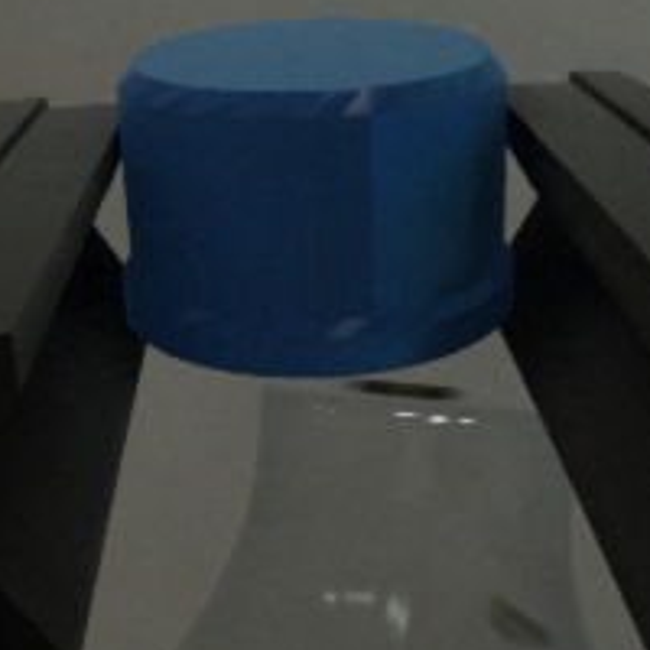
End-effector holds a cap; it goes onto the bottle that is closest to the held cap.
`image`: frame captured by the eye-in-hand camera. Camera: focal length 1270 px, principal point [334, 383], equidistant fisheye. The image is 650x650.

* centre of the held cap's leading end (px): [319, 292]
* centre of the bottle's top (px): [421, 397]
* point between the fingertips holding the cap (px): [315, 208]
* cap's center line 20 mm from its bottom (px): [310, 60]
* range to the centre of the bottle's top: 10.1 cm
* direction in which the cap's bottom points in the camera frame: [0.03, 0.89, 0.45]
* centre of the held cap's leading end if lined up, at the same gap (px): [430, 304]
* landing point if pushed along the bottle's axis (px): [311, 380]
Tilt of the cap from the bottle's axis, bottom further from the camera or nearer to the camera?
further
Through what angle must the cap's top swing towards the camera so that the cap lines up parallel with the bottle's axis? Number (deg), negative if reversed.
-22
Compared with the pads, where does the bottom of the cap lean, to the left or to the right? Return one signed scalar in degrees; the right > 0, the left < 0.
0
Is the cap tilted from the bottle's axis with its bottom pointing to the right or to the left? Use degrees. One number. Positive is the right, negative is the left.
6
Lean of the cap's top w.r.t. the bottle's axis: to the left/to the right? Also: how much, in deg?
left, 6°
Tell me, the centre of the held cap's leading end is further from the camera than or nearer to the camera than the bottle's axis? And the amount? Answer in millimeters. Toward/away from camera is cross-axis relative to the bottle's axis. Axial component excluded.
Unclear from this view: probably between 2.0 mm nearer and 9.0 mm further. I'd look again from closer, or from another side.
